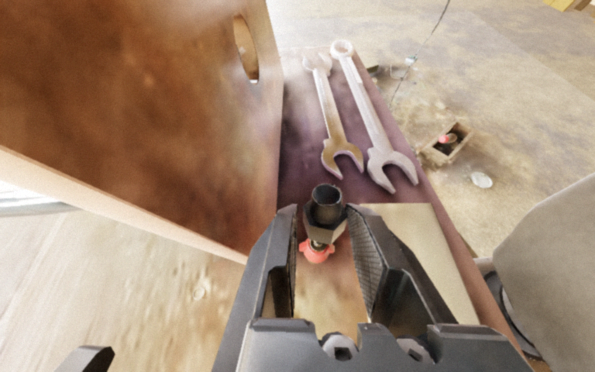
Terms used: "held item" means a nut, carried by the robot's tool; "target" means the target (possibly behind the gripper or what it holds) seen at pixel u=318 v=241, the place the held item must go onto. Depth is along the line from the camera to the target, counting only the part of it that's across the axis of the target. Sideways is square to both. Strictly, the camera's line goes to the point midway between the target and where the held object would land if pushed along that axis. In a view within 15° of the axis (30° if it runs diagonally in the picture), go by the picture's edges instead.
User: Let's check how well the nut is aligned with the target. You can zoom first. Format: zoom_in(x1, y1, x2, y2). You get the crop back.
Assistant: zoom_in(270, 180, 370, 280)
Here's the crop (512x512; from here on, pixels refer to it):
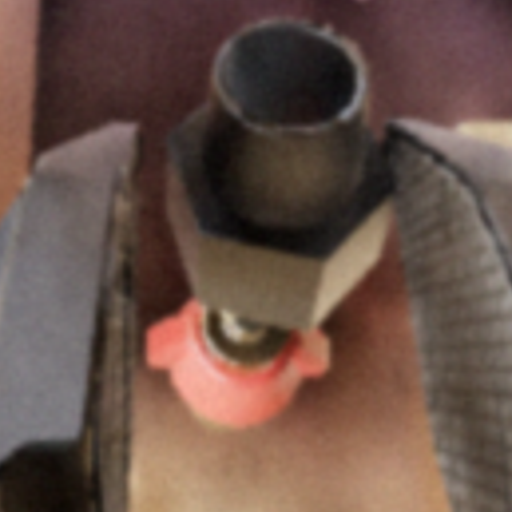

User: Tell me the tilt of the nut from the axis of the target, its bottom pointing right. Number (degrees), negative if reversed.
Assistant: 5.2

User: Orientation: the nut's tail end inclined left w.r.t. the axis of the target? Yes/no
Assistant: Yes

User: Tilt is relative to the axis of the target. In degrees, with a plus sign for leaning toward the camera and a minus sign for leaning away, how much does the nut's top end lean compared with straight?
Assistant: -11.0°

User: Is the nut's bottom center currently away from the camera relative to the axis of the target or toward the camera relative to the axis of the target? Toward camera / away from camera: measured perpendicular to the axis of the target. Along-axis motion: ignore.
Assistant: Away

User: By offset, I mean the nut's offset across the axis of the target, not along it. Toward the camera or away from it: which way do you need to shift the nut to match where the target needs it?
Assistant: Toward
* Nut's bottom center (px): (270,237)
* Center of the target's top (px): (248,313)
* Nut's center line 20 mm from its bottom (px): (283,136)
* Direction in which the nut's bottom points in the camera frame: [0.03, 0.67, 0.74]
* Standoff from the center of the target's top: 4 mm
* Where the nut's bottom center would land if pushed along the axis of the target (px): (266,247)
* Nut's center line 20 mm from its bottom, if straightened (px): (290,172)
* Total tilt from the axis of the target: 12.1°
